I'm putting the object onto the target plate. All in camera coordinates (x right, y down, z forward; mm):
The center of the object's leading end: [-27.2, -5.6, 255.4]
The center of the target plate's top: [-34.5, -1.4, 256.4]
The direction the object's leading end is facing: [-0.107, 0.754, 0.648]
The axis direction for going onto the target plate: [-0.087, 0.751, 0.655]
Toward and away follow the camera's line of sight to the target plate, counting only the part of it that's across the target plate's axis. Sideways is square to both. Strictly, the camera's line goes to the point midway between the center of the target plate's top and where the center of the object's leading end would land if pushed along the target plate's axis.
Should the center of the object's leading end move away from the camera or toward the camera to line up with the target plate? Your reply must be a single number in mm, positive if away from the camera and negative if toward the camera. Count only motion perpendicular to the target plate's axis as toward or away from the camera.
-1
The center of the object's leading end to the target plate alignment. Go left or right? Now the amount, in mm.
Left, 7 mm
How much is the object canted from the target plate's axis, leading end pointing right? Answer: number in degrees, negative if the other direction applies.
-1
